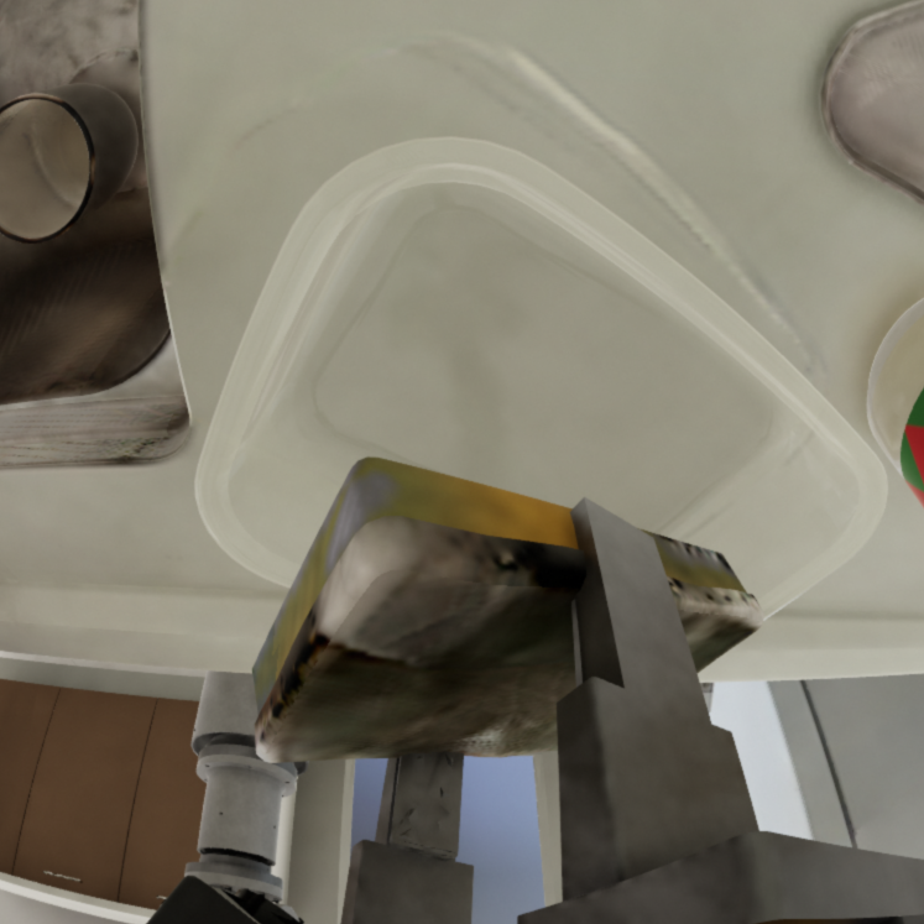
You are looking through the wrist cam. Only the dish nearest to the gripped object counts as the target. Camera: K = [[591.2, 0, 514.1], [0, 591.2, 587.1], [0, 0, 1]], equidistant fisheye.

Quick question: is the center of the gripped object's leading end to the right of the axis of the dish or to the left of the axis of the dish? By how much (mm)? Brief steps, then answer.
Leading end at (499, 607), dish at (572, 519)
Gap along the axis ≈ 33.0 mm
Pushed straight in, it lands at (493, 500)
Its miss has a component of 76.5 px to the left
Scale that way ≈ 3.96 px/mm
Offset = 76.5 / 3.96 = 19.3 mm
So: 19.3 mm left
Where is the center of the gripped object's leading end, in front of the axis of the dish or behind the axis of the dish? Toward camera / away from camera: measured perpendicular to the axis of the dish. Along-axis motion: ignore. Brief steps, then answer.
Leading end at (499, 607), dish at (572, 519)
Gap along the axis ≈ 33.0 mm
Pushed straight in, it lands at (493, 500)
Its miss has a component of 28.4 px toward the viewer
Scale that way ≈ 2.84 px/mm
Offset = 28.4 / 2.84 = 10.0 mm
So: in front
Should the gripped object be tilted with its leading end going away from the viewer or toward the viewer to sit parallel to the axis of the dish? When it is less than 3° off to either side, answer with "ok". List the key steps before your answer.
If it were straight, the gripped object would be seen about 53° from end-on
It's seen about 60° from end-on
Its back end leans 60 - 53 = 7° away from the viewer, so its leading end points toward the viewer
So: away
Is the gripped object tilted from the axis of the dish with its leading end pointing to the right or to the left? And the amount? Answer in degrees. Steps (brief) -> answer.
Leading end at (499, 607)
20 mm back along its center line: (527, 691)
If it were straight, that would be at (503, 691)
The difference has a component of 22.6 px to the right
At about 5.18 px/mm, that's 22.6 / 5.18 = 4.4 mm
Its back end leans asin(4.4 / 20) = 13° that way, so its leading end points to the left
So: 13° left
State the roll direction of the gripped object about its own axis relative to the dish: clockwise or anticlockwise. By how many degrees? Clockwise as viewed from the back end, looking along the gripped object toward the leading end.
0°
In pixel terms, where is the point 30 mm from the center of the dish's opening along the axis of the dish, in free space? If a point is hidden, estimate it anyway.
(588, 612)
